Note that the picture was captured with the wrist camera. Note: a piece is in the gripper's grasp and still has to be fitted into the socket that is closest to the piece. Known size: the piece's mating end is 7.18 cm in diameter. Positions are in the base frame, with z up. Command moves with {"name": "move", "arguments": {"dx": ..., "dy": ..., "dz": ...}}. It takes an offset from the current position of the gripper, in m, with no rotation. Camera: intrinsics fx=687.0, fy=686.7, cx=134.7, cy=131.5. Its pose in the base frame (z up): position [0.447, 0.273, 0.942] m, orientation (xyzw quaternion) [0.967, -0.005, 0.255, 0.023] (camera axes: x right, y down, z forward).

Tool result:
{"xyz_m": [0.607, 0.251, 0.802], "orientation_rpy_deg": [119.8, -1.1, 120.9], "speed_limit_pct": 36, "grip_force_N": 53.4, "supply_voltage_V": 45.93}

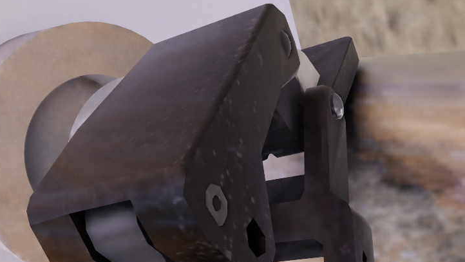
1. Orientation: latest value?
[119.8, -1.1, 120.9]

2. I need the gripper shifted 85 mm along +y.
{"name": "move", "arguments": {"dx": 0.000, "dy": 0.085, "dz": 0.000}}

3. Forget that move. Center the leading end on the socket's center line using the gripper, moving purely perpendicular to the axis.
{"name": "move", "arguments": {"dx": -0.004, "dy": -0.001, "dz": 0.000}}
